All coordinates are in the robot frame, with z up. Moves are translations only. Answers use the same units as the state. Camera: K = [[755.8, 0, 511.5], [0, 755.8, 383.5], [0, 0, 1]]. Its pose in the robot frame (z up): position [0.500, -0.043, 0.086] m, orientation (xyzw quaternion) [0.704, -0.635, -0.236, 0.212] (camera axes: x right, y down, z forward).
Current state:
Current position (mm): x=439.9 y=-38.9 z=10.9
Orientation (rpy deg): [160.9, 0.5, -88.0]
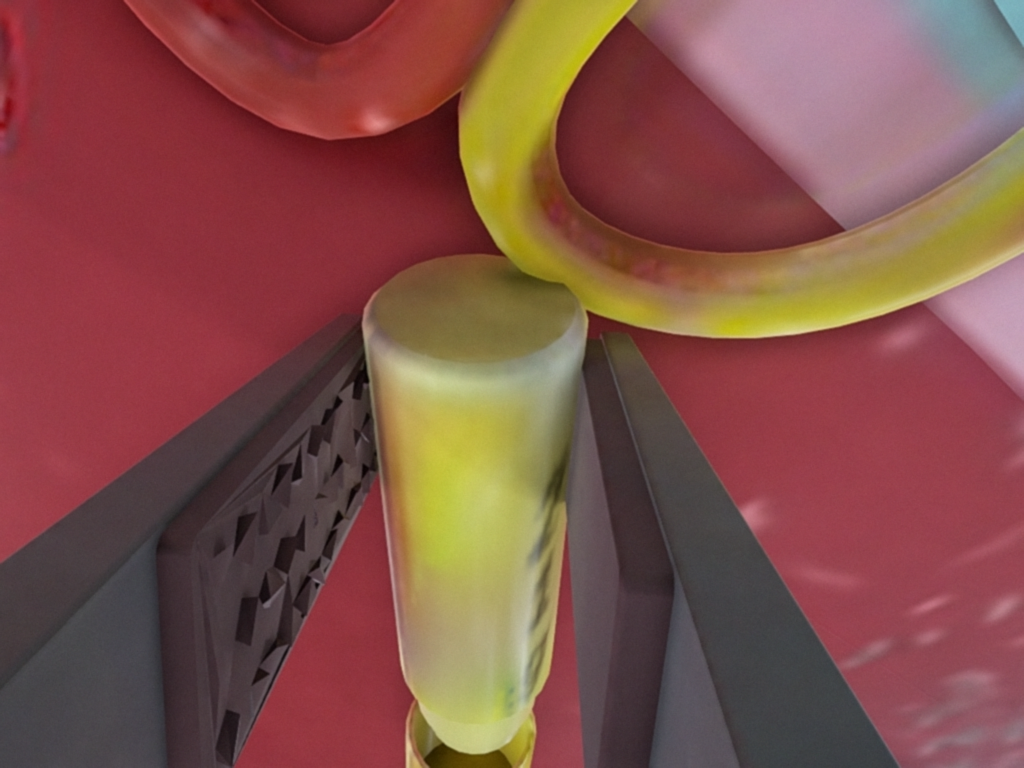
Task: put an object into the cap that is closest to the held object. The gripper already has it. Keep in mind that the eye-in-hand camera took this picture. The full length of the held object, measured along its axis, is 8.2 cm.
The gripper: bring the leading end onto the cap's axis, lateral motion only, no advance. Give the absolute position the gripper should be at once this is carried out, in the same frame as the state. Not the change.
x=439.9 y=-38.3 z=8.8
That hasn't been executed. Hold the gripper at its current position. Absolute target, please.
x=439.9 y=-38.9 z=10.9
